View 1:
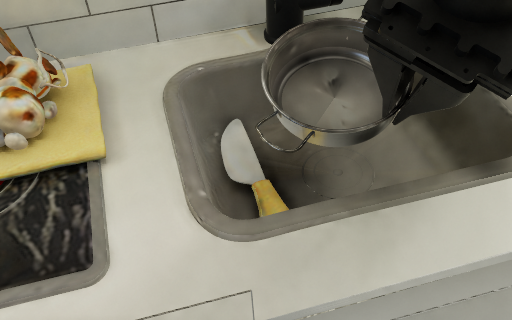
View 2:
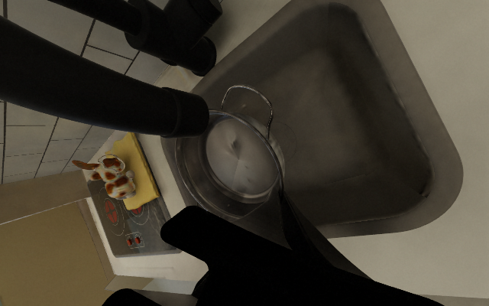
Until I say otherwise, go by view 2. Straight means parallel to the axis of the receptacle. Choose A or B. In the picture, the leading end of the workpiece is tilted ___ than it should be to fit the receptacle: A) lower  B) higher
B

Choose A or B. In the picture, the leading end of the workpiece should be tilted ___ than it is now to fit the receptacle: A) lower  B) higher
A

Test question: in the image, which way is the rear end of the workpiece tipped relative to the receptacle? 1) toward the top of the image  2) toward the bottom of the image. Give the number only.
2

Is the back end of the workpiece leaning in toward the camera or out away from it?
away

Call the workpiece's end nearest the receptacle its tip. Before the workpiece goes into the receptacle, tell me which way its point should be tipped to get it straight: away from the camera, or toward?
Away

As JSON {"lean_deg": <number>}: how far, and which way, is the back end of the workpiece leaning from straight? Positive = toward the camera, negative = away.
{"lean_deg": -5}

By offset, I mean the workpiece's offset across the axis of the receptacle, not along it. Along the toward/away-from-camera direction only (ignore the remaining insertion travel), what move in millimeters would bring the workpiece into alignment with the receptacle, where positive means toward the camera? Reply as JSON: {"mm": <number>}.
{"mm": 6}

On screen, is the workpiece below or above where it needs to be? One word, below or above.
below

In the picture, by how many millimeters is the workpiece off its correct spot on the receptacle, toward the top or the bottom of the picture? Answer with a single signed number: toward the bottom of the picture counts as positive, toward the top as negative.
+3 mm

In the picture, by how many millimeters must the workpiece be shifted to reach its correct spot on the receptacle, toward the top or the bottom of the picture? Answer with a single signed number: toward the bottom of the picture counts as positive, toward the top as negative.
-3 mm
